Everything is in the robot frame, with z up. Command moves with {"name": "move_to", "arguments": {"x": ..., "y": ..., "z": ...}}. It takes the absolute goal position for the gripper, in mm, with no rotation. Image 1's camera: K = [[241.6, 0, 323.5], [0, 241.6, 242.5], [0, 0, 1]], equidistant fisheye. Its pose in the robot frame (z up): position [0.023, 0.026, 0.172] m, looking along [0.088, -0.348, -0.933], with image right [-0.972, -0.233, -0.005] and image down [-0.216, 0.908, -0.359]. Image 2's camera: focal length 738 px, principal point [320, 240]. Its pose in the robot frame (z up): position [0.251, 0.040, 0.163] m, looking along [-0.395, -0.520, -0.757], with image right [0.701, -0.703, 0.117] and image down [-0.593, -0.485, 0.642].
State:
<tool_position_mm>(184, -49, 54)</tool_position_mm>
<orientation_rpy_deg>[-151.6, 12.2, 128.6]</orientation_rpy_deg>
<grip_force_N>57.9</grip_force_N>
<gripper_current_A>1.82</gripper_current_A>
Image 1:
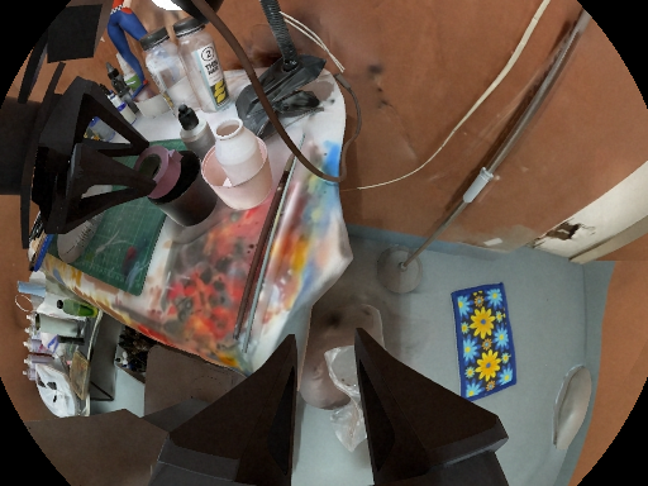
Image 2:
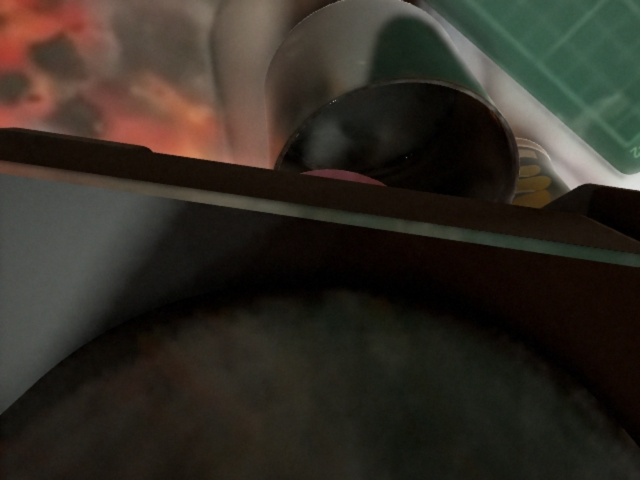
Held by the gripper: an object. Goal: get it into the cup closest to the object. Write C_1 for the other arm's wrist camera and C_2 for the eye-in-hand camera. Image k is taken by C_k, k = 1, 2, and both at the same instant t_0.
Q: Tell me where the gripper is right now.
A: (184, -49, 54)
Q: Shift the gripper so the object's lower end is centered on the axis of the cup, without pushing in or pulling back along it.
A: {"name": "move_to", "arguments": {"x": 196, "y": -63, "z": 54}}
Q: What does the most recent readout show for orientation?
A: [-151.6, 12.2, 128.6]
